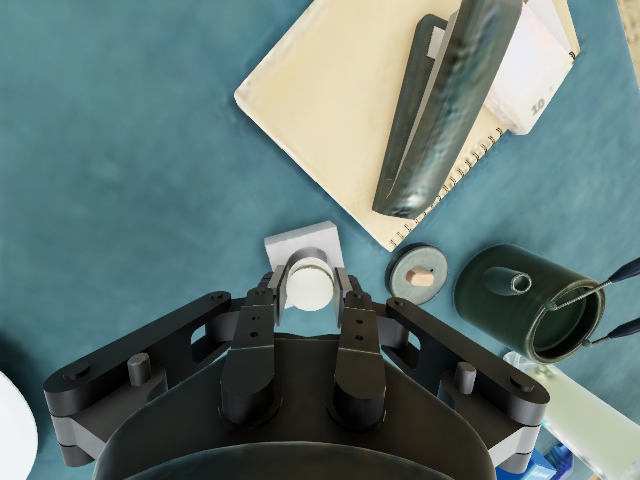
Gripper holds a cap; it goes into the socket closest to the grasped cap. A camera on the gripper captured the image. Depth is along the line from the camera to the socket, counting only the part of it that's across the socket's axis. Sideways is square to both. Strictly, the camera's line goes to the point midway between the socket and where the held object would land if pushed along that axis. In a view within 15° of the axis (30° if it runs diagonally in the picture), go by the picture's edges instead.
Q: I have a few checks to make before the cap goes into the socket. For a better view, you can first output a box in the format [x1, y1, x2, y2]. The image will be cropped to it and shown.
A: [230, 220, 340, 330]
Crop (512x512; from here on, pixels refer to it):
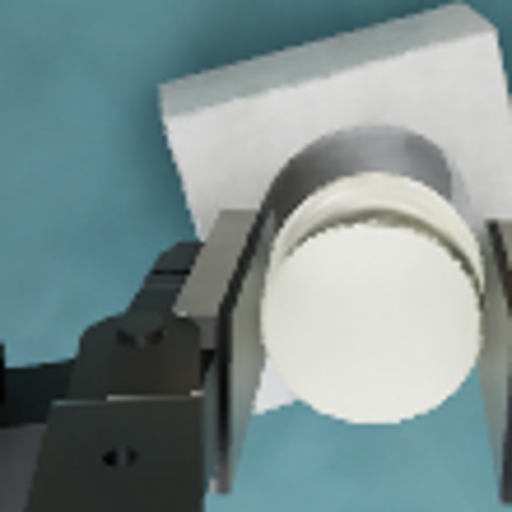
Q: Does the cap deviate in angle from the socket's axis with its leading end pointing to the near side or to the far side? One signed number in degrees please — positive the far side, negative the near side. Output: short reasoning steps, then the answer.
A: Leading end at (375, 268)
10 mm back along its center line: (374, 297)
If it were straight, that would be at (390, 299)
The difference has a component of 8.3 px to the near side
At about 6.24 px/mm, that's 8.3 / 6.24 = 1.3 mm
Its back end leans asin(1.3 / 10) = 7° that way, so its leading end points to the far side
So: 7
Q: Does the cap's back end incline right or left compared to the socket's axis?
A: Left
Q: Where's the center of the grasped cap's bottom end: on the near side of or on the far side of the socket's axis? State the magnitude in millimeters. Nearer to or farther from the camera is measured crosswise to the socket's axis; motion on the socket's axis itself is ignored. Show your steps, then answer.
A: Leading end at (375, 268), socket at (366, 227)
Gap along the axis ≈ 6.1 mm
Pushed straight in, it lands at (367, 251)
Its miss has a component of 21.7 px to the far side
Scale that way ≈ 5.83 px/mm
Offset = 21.7 / 5.83 = 3.7 mm
So: 3.7 mm to the far side
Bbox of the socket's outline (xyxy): [257, 124, 471, 324]
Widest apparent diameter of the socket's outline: 219 px
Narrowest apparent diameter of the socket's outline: 195 px
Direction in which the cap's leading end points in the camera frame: [-0.02, -0.25, 0.97]
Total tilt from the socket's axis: 13°
